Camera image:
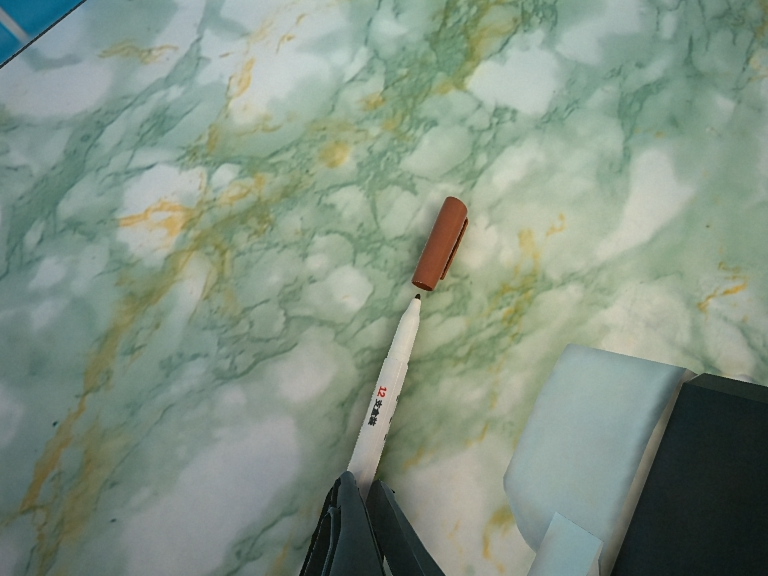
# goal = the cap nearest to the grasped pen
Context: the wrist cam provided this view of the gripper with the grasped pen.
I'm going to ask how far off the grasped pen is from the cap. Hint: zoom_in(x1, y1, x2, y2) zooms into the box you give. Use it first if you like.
zoom_in(350, 260, 450, 360)
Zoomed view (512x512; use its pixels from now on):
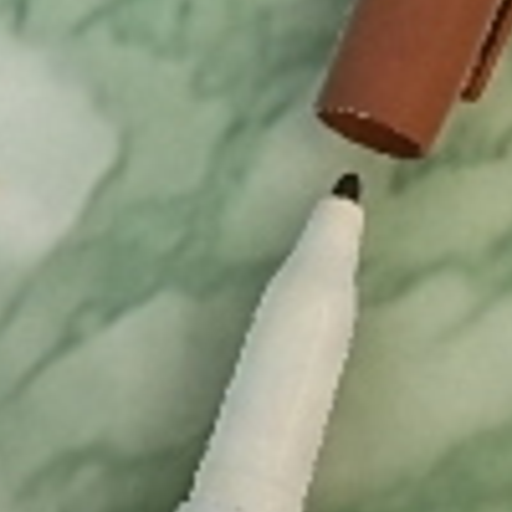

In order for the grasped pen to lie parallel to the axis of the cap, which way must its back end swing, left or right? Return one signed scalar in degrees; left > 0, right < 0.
5

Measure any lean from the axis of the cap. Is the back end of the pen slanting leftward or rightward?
It slants rightward.

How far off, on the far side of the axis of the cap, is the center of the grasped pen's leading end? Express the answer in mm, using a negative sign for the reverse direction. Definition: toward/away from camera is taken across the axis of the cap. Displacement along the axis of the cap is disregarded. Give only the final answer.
4.9

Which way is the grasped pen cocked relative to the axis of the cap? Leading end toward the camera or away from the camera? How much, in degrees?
Away, 11°

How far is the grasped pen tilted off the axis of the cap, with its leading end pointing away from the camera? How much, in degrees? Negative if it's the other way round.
11

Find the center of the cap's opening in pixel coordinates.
(369, 134)

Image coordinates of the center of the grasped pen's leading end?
(353, 173)

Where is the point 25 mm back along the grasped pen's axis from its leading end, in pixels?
(266, 438)

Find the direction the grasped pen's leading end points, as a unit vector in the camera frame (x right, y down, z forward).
[0.32, -0.86, 0.39]

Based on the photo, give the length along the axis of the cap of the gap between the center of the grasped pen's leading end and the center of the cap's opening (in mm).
2.5 mm

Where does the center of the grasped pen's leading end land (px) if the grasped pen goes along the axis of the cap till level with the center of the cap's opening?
(364, 147)

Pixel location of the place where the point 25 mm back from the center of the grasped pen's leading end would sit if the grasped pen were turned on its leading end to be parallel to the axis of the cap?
(239, 439)
